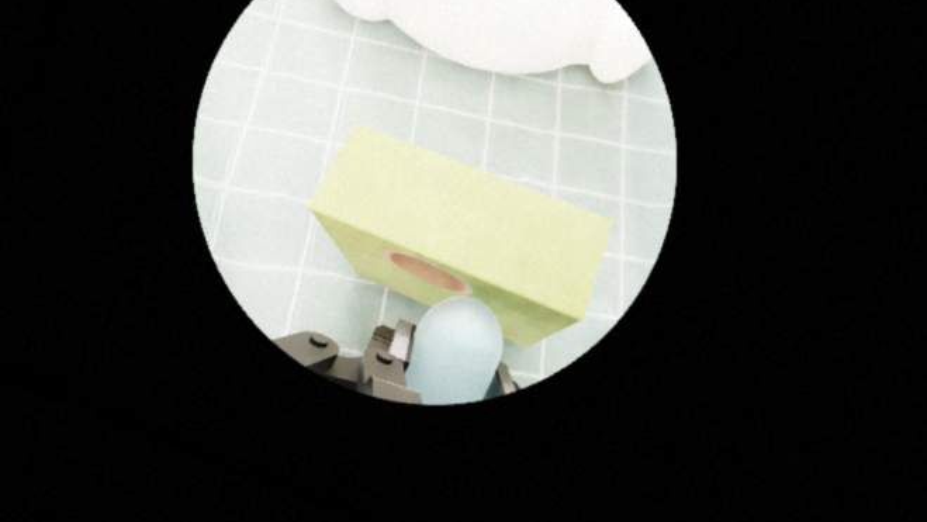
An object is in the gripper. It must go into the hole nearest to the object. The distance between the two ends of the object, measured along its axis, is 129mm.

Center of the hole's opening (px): [427, 273]
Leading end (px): [477, 300]
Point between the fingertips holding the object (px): [441, 370]
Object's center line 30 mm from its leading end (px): [443, 376]
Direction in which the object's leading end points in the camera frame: [0.40, -0.91, -0.06]
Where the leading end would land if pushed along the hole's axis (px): [481, 289]
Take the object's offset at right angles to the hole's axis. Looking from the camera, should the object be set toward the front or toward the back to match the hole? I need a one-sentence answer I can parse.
It should be set toward the back.
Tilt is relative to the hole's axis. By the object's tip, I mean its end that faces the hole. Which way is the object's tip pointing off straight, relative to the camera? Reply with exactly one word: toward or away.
toward
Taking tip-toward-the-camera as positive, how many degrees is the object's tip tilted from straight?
23.0 degrees
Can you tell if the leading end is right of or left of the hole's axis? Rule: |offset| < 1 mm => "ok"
Right
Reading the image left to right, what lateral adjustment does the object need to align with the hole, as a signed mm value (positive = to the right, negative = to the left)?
-20.8 mm
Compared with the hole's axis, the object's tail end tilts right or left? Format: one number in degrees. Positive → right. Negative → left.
-1.0
